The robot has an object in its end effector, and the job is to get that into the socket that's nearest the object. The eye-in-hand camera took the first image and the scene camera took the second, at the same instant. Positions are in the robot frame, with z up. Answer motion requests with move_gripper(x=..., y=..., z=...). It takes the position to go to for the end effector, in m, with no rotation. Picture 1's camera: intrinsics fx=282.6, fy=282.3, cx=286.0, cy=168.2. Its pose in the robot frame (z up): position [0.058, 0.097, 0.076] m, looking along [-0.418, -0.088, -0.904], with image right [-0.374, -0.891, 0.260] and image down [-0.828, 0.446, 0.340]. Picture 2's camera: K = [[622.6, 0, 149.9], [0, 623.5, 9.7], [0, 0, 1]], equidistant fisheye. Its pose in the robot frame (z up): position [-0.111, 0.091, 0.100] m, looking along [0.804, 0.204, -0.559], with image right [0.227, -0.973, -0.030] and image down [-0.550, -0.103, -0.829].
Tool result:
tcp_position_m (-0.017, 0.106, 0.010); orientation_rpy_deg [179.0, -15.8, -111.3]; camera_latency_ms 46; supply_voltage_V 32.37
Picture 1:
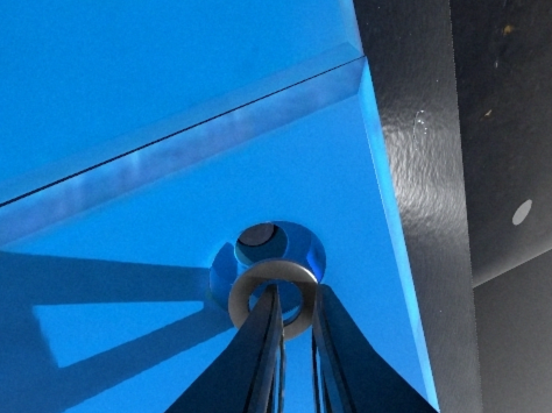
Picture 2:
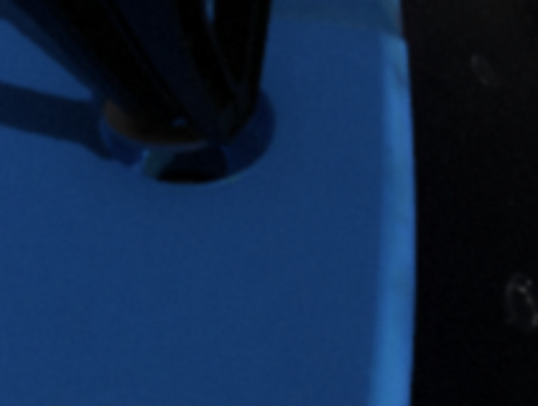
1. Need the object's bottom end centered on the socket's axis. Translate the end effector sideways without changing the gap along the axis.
move_gripper(x=-0.012, y=0.104, z=0.010)
